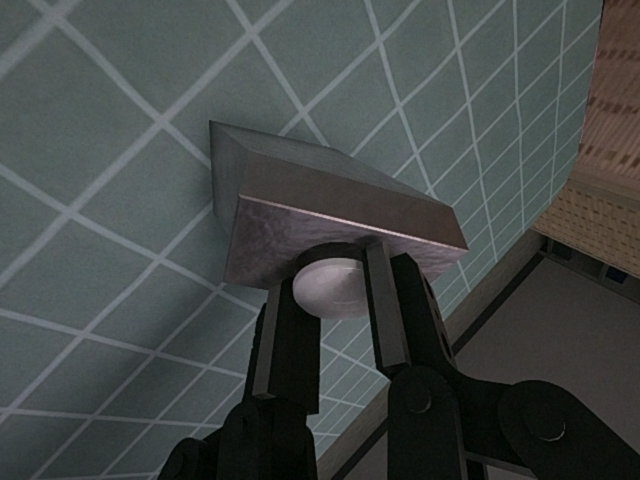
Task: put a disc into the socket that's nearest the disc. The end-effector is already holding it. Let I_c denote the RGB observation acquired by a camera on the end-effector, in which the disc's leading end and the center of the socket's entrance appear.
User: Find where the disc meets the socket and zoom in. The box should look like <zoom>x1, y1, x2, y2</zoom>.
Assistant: <zoom>260, 220, 420, 380</zoom>
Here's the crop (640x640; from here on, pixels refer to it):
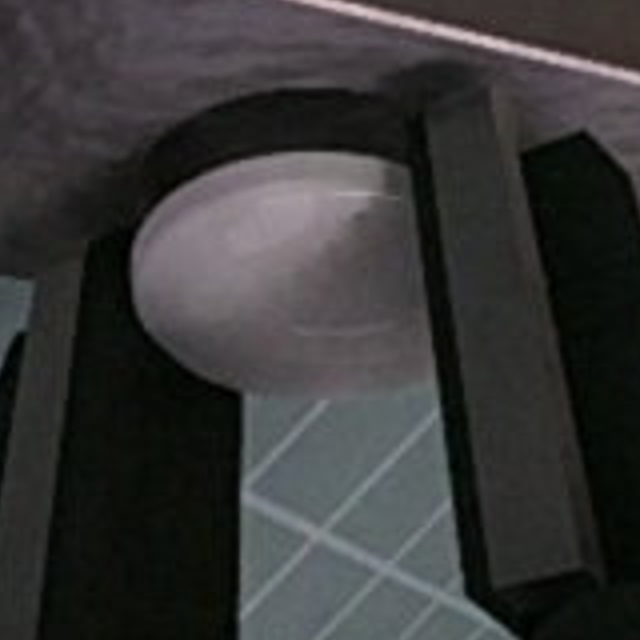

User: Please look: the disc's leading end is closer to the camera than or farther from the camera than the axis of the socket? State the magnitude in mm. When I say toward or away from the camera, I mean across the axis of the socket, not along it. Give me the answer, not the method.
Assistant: 2.6 mm closer

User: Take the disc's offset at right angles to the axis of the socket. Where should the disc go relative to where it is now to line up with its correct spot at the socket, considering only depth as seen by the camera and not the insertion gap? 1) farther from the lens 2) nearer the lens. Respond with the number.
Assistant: 1

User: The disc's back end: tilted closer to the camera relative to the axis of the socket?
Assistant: yes
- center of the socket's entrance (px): [306, 197]
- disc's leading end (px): [313, 224]
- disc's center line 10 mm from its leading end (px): [314, 324]
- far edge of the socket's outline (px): [310, 287]
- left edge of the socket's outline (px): [135, 204]
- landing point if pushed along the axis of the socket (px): [311, 180]
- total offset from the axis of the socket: 2.7 mm
